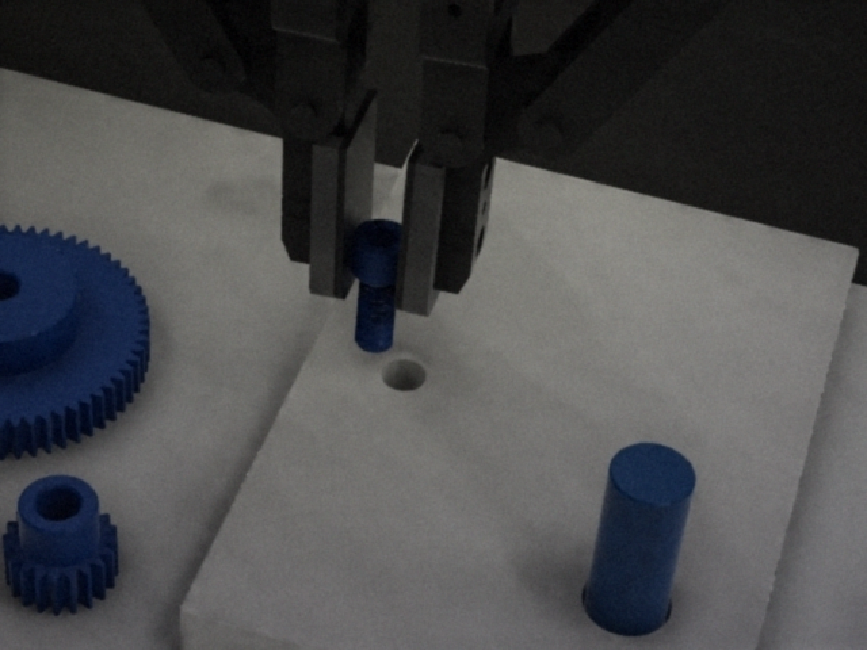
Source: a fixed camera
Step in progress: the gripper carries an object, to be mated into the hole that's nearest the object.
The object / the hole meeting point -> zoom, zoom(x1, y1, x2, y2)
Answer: zoom(210, 230, 440, 460)
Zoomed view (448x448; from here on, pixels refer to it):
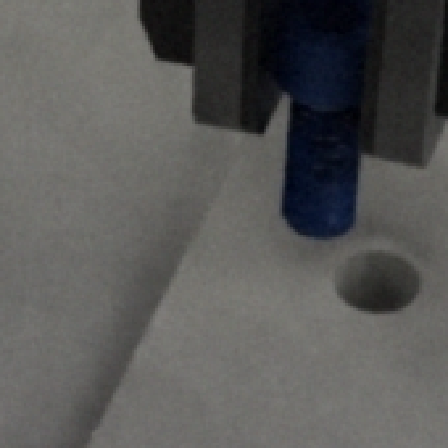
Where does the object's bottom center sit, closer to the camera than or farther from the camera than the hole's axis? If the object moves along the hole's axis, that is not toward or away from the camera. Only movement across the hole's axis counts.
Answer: Closer
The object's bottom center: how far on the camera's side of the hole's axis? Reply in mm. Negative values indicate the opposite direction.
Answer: 1
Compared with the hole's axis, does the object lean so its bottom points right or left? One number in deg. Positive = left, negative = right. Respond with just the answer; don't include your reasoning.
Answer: 1
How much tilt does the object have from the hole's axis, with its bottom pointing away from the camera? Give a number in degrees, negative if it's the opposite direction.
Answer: -5
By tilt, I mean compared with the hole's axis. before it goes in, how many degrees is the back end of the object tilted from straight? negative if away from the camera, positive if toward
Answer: -5°
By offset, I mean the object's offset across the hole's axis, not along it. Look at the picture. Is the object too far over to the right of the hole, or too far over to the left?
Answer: left
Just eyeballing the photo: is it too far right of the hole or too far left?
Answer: It's too far left.
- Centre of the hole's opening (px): (376, 280)
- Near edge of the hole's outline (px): (374, 310)
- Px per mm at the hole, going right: 9.4
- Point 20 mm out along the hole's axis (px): (389, 142)
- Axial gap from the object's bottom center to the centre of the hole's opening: 10 mm
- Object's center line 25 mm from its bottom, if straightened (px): (331, 37)
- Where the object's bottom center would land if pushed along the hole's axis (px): (312, 283)
